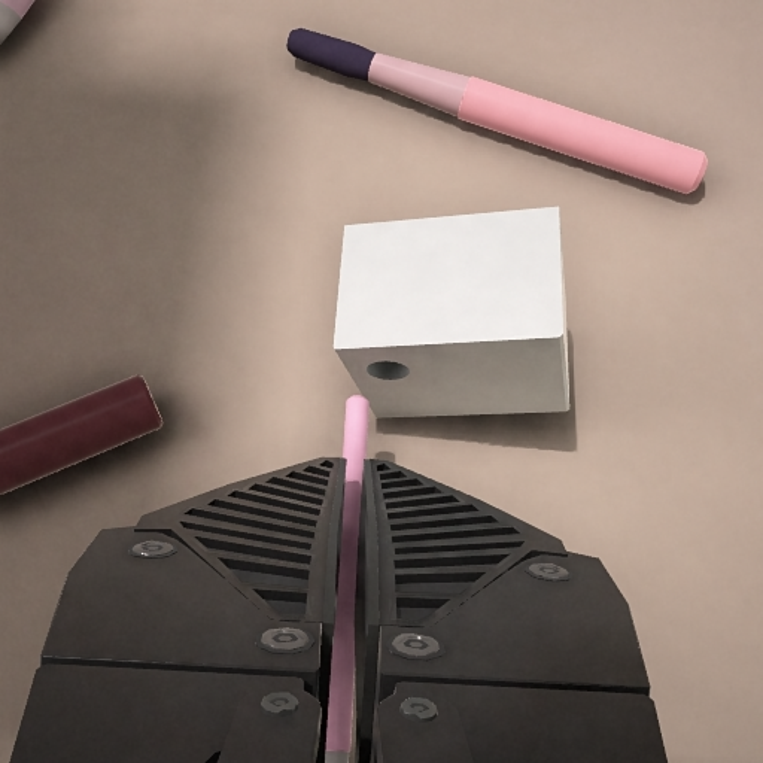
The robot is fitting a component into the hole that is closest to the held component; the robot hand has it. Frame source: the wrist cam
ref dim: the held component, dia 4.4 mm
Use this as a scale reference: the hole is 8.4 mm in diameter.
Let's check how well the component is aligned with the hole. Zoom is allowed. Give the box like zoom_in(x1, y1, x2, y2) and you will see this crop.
zoom_in(260, 350, 520, 610)
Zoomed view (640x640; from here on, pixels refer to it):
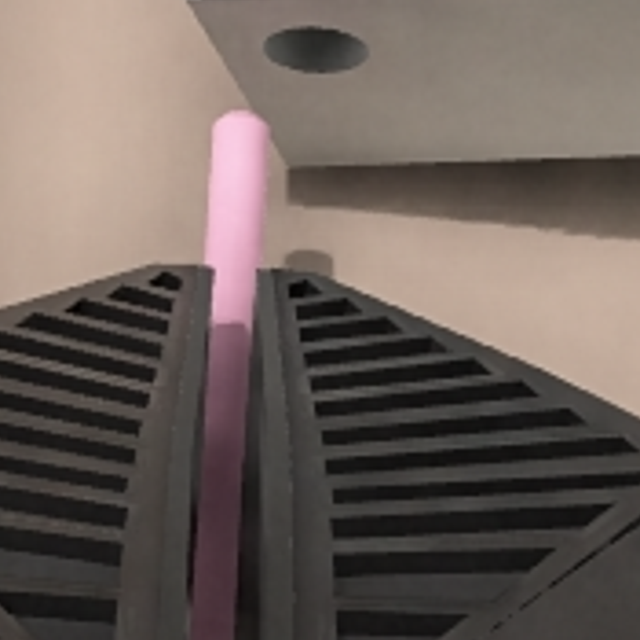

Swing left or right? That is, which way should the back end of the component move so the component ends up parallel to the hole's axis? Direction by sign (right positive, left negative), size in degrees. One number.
-1

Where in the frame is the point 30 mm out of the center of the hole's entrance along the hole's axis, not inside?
(292, 426)

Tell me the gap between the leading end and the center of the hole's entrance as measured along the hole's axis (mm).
5 mm

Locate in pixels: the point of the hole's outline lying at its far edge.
(313, 72)

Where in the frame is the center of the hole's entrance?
(315, 50)

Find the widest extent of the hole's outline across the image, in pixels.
106 px

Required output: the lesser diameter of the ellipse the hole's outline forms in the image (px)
45 px

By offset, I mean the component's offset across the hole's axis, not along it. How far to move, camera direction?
2 mm toward the camera.

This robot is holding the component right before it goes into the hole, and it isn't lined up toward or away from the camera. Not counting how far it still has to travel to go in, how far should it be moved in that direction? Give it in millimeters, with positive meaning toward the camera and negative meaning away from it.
+2 mm

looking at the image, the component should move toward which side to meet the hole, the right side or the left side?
the right side

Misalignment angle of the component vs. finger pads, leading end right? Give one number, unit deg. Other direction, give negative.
0

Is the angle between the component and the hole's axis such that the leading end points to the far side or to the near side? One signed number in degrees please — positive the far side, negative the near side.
0

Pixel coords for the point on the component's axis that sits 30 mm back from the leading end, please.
(219, 499)

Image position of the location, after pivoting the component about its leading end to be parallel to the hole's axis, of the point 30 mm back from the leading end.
(213, 500)

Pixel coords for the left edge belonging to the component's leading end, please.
(214, 117)

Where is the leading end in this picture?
(242, 118)

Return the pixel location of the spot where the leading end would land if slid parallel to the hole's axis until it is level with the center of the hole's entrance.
(246, 58)
